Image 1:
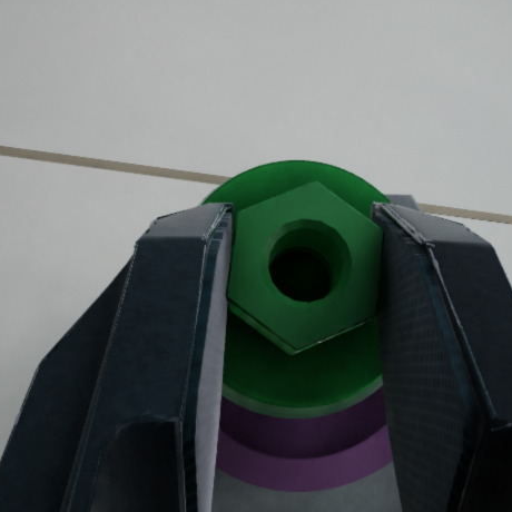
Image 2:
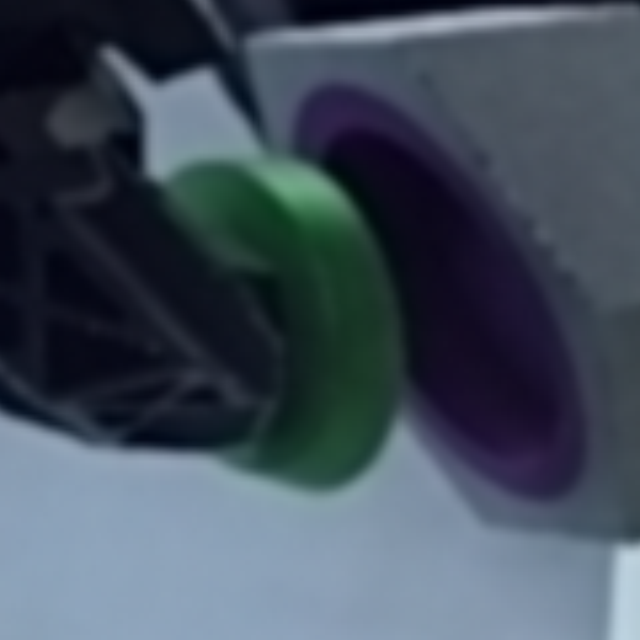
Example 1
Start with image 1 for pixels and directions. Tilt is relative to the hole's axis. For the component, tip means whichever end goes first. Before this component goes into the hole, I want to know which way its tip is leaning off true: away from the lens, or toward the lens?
Away from the lens
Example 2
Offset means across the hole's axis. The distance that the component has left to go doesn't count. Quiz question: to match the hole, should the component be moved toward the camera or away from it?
Toward it
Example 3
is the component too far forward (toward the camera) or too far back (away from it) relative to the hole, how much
too far back, 1.6 mm
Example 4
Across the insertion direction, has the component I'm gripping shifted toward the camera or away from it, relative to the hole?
It has shifted away from the camera.
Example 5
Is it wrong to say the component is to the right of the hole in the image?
No
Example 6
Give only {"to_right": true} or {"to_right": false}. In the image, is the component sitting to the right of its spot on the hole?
{"to_right": true}
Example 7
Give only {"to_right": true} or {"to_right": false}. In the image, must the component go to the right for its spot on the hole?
{"to_right": false}
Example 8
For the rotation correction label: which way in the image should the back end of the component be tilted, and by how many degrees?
Left, 5.3°
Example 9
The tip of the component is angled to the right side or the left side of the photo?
It is angled to the left side.
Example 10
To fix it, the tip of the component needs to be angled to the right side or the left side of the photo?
It needs to be angled to the right side.
